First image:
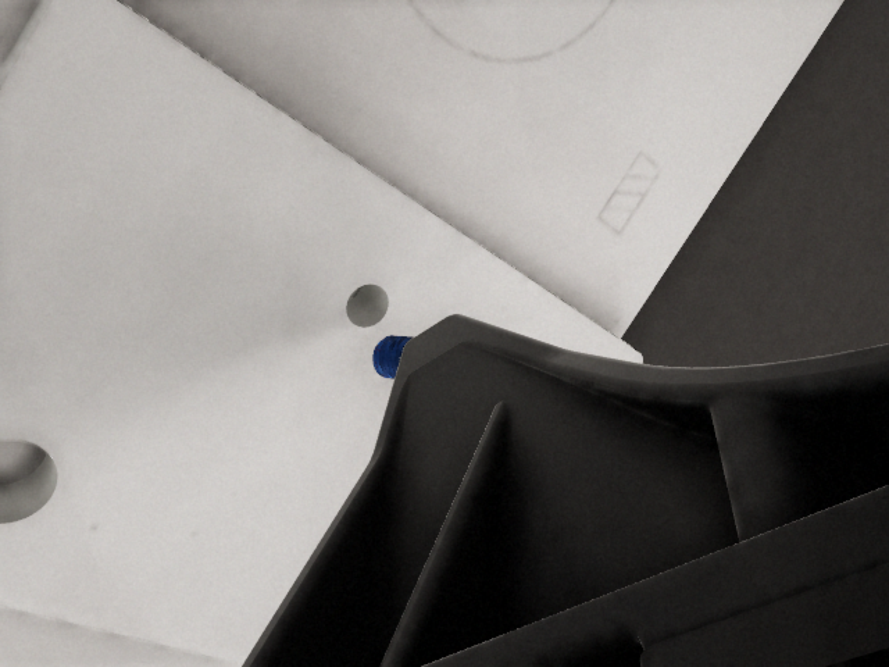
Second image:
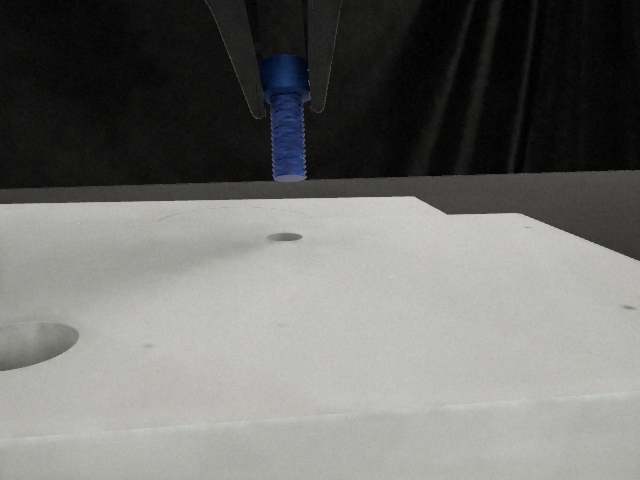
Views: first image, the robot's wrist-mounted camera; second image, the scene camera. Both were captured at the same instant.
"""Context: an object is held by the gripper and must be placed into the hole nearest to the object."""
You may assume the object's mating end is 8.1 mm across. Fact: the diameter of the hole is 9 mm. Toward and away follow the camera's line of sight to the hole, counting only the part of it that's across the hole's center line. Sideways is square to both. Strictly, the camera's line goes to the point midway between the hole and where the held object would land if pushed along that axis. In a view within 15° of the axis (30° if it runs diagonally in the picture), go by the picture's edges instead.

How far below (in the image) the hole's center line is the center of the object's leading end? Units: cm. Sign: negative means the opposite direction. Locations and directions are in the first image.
0.4
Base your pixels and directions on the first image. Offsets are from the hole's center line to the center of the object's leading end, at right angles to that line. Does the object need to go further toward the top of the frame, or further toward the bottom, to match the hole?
Further toward the top
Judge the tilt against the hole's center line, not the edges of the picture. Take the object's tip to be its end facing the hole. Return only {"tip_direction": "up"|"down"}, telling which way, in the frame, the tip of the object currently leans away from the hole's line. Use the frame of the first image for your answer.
{"tip_direction": "down"}
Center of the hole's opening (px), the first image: (367, 306)
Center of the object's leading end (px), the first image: (389, 356)
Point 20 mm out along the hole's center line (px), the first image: (410, 343)
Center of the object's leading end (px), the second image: (289, 178)
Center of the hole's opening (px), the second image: (284, 236)
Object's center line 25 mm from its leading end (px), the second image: (285, 77)
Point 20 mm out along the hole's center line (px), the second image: (283, 156)
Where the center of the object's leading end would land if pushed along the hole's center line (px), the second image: (290, 240)
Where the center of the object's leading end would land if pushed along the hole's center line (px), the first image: (358, 327)
